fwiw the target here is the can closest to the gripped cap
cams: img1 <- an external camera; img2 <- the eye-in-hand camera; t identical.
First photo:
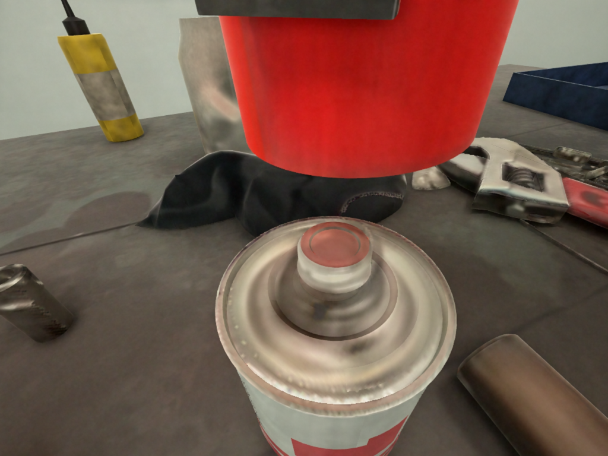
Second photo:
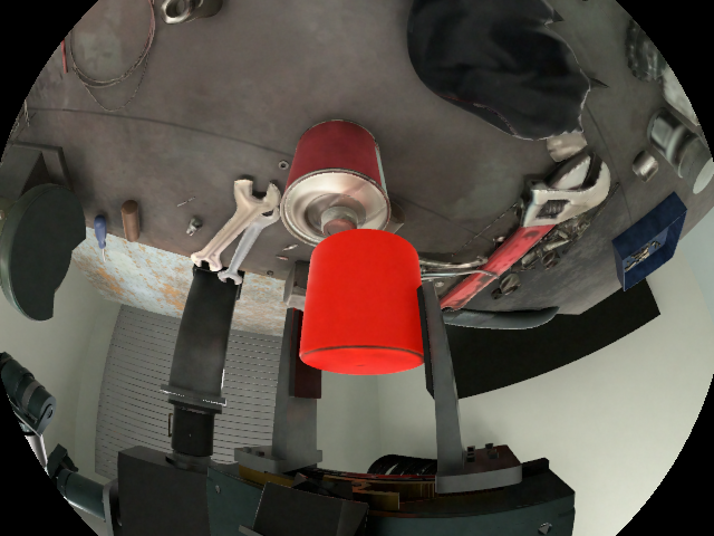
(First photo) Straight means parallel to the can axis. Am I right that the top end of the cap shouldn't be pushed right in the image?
No

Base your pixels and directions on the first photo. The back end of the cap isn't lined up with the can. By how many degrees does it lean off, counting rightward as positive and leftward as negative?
-2°

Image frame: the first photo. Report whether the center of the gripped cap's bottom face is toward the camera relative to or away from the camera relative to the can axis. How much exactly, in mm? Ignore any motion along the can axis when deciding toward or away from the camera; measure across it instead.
Away, 14.0 mm

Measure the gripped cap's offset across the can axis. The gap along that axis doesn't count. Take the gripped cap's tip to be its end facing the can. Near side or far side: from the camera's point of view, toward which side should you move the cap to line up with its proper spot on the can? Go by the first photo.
Near side

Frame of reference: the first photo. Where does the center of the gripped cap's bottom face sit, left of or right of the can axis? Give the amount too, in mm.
Right, 3.4 mm

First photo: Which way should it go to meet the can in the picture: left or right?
Left

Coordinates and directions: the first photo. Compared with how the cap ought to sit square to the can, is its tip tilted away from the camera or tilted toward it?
Away from the camera

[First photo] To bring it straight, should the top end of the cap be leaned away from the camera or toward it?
Lean it 2 degrees away from the camera.

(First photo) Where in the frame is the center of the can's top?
(334, 242)

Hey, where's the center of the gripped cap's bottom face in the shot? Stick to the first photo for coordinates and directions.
(353, 122)

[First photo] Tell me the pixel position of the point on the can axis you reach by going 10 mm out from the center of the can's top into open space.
(335, 214)

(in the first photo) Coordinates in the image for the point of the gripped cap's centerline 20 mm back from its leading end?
(356, 27)

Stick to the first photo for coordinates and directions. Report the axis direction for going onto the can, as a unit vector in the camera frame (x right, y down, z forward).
[0.04, 0.78, 0.63]

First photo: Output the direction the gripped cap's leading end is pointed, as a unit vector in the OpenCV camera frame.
[0.09, 0.75, 0.65]

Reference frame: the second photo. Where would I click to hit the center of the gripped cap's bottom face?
(364, 265)

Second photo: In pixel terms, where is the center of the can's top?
(339, 230)

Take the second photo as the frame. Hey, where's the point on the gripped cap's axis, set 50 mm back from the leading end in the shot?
(363, 361)

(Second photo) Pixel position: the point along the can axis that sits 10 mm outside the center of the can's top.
(339, 242)

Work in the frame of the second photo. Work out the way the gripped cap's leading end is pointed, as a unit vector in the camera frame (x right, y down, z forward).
[0.02, -0.82, 0.57]

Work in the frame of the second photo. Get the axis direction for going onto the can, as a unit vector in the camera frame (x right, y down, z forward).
[-0.03, -0.83, 0.56]

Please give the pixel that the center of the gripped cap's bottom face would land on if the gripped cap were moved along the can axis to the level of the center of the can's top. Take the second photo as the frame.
(362, 224)

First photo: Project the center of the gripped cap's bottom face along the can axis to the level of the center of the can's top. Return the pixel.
(347, 214)

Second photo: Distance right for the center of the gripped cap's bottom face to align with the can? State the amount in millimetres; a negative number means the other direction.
-13.6

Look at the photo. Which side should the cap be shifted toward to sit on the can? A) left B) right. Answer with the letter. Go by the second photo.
A
